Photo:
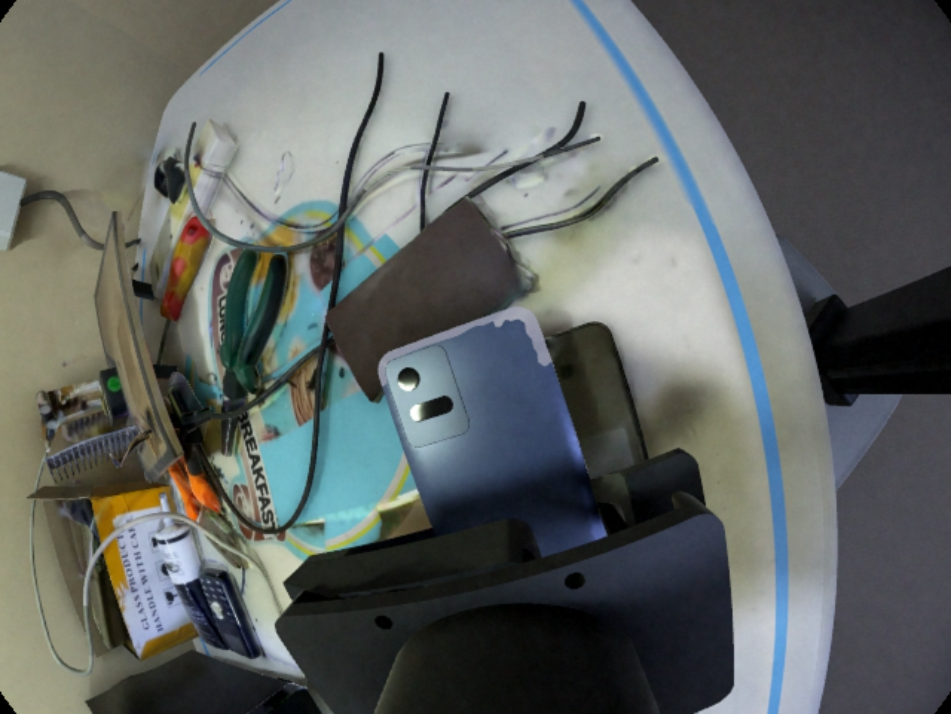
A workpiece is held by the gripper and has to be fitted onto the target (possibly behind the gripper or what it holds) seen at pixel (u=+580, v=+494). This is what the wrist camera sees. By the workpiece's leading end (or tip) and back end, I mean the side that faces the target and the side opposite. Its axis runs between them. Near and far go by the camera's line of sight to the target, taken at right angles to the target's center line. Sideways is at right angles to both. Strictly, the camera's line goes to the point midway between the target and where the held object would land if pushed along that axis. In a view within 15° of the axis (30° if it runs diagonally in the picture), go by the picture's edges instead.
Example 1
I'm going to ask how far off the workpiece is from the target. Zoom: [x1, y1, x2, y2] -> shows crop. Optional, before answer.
[320, 134, 900, 714]
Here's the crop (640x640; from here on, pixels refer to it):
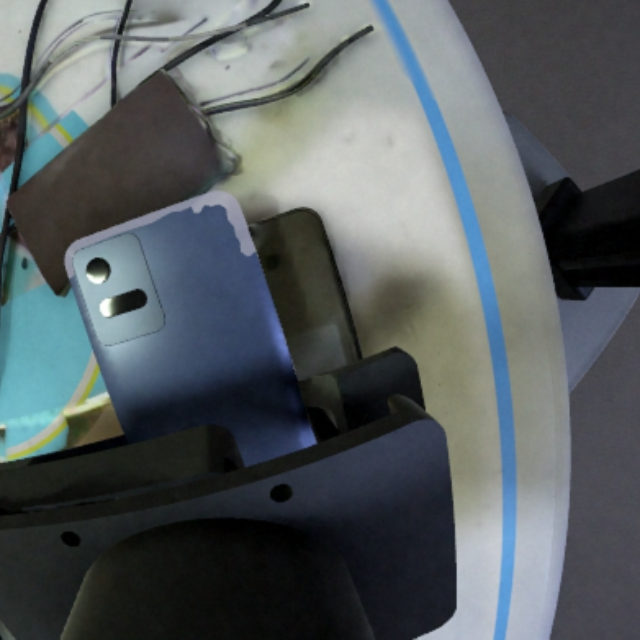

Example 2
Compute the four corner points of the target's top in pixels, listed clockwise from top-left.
(161, 252), (317, 199), (400, 525), (248, 556)

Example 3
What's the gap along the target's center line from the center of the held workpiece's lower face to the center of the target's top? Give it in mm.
Can't tell exactly from this far: roughly 22 to 45 mm. A closer look would help.

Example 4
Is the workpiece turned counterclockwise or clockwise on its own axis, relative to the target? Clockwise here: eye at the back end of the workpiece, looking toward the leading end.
Counterclockwise

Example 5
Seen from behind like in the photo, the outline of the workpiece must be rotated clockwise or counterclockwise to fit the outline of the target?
clockwise

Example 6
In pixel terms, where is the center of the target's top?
(287, 397)

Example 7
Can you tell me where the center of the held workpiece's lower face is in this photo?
(211, 415)

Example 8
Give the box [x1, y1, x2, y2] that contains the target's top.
[161, 199, 400, 556]

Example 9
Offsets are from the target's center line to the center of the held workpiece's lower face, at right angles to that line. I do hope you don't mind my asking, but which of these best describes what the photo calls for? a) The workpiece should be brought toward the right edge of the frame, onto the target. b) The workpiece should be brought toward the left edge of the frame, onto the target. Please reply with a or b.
a

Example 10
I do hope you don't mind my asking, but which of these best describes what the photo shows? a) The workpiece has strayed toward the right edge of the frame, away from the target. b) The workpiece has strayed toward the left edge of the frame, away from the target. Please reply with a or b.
b

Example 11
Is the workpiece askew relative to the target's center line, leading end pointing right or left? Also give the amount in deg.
Left, 12°

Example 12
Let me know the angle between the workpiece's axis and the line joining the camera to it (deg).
20°

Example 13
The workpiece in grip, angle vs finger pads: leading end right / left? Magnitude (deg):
Unclear from this view: somewhere between 30° left and 23° right. I'd look again from closer, or from another side.

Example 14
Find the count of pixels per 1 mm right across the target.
2.1
